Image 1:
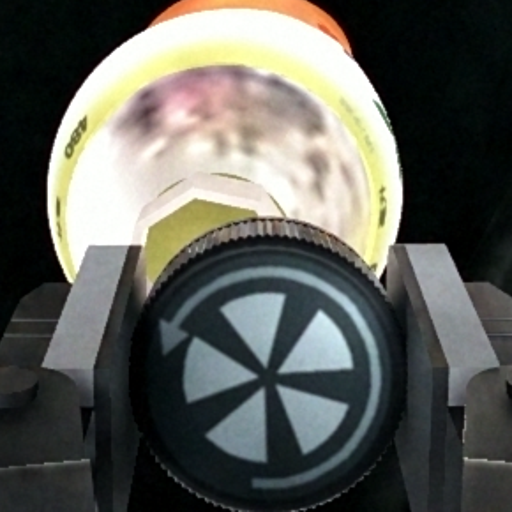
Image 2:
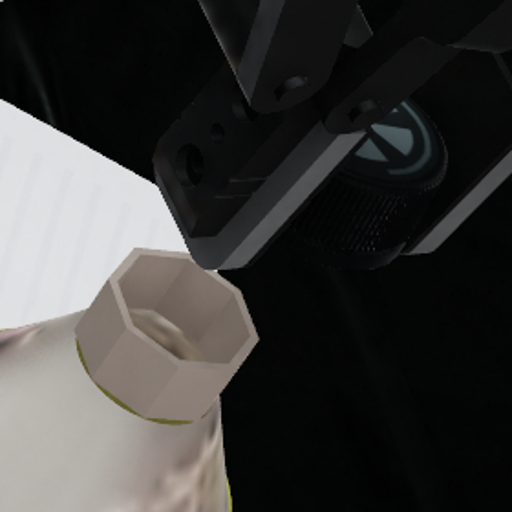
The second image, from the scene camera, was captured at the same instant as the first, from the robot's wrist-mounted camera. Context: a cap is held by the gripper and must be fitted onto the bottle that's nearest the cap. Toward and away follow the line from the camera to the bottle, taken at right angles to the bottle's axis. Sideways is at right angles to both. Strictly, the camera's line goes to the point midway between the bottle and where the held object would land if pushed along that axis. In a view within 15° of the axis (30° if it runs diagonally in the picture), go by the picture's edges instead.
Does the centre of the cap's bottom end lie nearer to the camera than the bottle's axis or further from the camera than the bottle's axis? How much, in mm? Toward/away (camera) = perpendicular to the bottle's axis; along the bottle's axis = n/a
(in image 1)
further, 0.5 mm
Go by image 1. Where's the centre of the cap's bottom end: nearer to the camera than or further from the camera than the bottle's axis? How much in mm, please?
further, 0.5 mm
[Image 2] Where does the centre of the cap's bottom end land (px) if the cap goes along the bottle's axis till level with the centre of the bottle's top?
[230, 311]
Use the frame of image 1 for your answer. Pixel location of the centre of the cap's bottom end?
[267, 344]
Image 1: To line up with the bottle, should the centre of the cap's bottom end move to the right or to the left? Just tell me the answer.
left
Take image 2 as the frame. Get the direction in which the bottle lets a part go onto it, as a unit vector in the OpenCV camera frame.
[-0.41, 0.64, 0.66]
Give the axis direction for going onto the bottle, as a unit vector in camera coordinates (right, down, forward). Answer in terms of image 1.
[0.00, -0.12, 0.99]
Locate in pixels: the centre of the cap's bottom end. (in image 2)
[309, 198]
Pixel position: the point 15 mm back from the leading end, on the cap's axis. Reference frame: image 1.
[268, 374]
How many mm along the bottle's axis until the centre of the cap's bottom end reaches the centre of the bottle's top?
26.3 mm
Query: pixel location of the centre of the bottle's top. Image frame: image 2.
[184, 308]
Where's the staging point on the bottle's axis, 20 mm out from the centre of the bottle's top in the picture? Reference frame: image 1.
[201, 317]
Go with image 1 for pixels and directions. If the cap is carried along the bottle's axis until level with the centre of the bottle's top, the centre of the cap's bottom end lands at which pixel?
[268, 285]
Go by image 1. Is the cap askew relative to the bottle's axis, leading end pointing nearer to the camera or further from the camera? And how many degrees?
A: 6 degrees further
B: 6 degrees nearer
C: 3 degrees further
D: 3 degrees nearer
A
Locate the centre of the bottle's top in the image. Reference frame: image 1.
[209, 275]
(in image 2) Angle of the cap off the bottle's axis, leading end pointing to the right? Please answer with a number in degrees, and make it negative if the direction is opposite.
4
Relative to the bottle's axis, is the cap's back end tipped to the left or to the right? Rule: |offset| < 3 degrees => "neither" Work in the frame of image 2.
left
